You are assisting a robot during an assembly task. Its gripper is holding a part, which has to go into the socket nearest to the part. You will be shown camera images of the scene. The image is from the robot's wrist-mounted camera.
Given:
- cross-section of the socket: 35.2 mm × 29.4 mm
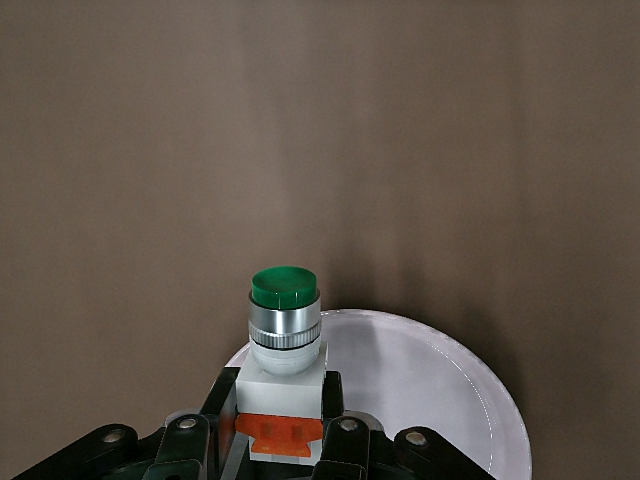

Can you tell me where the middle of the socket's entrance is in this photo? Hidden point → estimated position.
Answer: (278, 455)

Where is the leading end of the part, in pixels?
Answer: (287, 453)

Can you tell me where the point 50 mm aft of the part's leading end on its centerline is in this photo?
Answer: (285, 354)

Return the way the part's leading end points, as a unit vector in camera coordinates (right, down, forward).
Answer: [-0.01, 0.94, 0.33]

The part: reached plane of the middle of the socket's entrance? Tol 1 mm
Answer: No

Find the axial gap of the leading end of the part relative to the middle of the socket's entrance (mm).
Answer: 11.0 mm

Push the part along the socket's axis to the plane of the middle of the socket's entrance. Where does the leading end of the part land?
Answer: (291, 475)

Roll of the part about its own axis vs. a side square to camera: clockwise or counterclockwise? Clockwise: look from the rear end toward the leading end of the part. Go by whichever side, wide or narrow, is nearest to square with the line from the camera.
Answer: Clockwise

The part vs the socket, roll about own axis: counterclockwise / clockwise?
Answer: Clockwise

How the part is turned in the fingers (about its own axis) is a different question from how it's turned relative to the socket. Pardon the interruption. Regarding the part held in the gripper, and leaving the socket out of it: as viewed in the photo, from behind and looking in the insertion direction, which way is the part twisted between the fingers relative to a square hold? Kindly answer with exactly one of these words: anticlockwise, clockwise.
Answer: clockwise

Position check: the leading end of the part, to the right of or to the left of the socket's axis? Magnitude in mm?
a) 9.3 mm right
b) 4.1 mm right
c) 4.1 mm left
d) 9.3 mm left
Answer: b

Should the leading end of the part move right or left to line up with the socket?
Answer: Left

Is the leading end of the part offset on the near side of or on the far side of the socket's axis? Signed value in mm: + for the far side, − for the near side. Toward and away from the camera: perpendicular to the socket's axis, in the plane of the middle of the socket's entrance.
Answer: -14.7

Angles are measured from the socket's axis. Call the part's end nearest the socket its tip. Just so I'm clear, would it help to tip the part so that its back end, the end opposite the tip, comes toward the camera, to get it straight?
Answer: No

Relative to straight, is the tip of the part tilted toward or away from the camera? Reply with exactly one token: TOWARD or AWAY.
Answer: AWAY
